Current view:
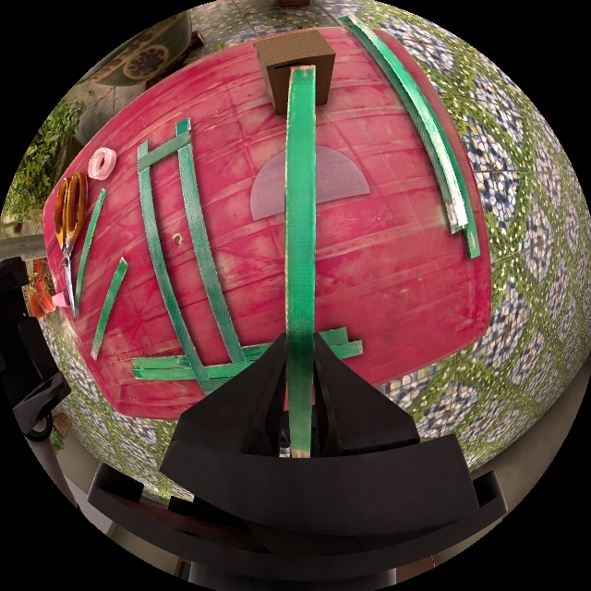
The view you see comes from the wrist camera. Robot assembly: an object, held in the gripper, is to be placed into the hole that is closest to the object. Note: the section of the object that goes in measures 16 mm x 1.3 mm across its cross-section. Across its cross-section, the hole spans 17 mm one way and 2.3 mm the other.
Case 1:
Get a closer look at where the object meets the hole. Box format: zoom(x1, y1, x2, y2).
zoom(250, 30, 370, 150)
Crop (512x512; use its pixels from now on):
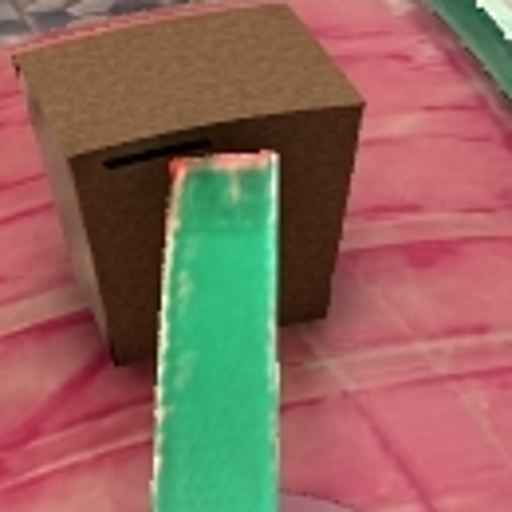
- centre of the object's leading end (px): (223, 156)
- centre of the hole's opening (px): (158, 153)
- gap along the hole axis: 4.9 mm
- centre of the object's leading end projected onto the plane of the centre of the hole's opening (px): (212, 139)
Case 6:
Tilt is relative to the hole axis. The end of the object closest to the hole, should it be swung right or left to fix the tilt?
It should be swung left.
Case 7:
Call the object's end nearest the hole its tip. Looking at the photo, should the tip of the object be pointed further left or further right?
It should be pointed further left.
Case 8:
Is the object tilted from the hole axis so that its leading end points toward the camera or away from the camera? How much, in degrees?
away, 6.8°
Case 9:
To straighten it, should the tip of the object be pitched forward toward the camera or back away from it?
The tip should be pitched forward toward the camera.
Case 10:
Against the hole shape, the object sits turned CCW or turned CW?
CCW
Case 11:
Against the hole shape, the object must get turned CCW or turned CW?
CW
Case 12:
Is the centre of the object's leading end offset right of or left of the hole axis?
right
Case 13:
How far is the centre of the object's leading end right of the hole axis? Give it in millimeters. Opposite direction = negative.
8.3
